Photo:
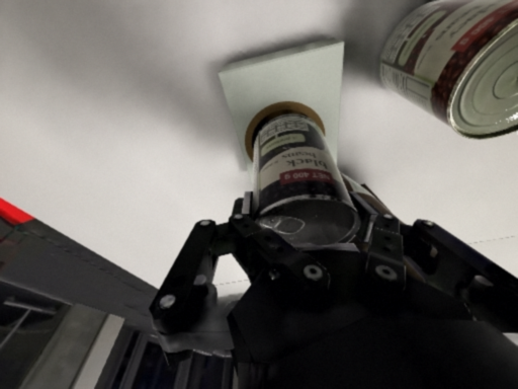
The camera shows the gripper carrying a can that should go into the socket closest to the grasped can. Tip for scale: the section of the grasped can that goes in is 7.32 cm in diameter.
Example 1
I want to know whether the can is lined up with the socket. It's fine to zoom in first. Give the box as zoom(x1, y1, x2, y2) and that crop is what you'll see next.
zoom(150, 30, 390, 270)
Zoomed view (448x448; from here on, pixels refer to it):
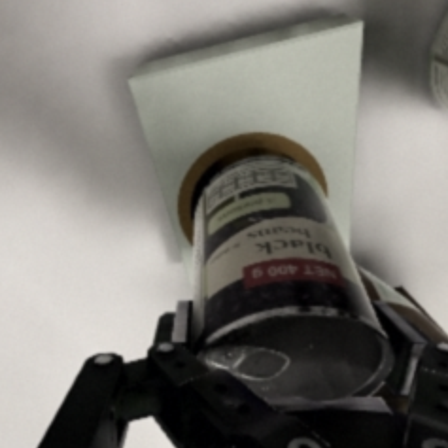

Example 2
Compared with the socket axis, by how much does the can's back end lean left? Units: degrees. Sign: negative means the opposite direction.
0

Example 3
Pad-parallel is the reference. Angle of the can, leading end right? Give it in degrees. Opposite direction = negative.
0

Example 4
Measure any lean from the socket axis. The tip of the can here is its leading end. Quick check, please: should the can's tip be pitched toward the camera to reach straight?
No
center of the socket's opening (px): (251, 210)
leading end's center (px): (258, 217)
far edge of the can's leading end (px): (266, 263)
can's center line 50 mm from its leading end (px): (269, 276)
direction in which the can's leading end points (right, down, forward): [-0.01, -0.73, 0.68]
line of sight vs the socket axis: 29 degrees
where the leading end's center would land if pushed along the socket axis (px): (256, 203)
